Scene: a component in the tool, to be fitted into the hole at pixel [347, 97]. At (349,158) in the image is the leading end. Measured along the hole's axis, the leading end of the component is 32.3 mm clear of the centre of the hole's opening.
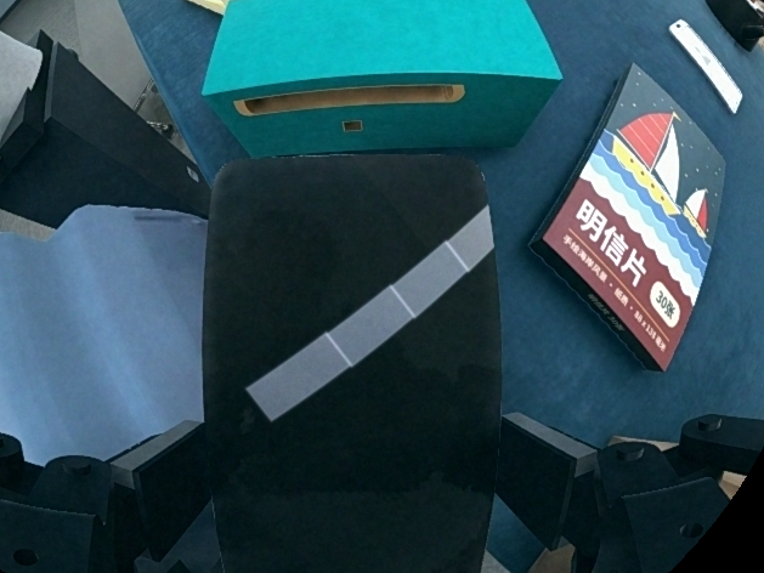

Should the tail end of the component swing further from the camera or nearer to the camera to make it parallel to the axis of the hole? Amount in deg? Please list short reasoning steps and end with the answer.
If it were straight, the component would be seen about 64° from end-on
It's seen about 63° from end-on
Its tail end leans 64 - 63 = 1° nearer to the camera, so its leading end points further from the camera
=> Further, 1°
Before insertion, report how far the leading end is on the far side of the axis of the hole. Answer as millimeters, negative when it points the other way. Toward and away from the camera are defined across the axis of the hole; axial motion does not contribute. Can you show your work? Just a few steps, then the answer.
Leading end at (349,158), hole at (347,97)
Gap along the axis ≈ 32.3 mm
Pushed straight in, it lands at (346,69)
Its miss has a component of 27.8 px nearer to the camera
Scale that way ≈ 1.84 px/mm
Offset = 27.8 / 1.84 = 15.1 mm
=> -15.1
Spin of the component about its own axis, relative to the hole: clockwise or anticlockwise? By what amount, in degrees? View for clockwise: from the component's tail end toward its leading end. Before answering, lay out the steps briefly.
Across its leading end, its midline runs from (230,163) to (465,159)
Matched to the hole, that would run from (234,168) to (469,154)
So it's rolled about 6° clockwise
=> Clockwise, 6°
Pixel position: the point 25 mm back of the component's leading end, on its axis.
(351,250)
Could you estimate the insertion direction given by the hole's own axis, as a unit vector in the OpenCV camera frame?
[0.00, -0.97, 0.26]
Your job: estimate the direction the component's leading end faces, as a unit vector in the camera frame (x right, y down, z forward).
[-0.01, -0.96, 0.28]
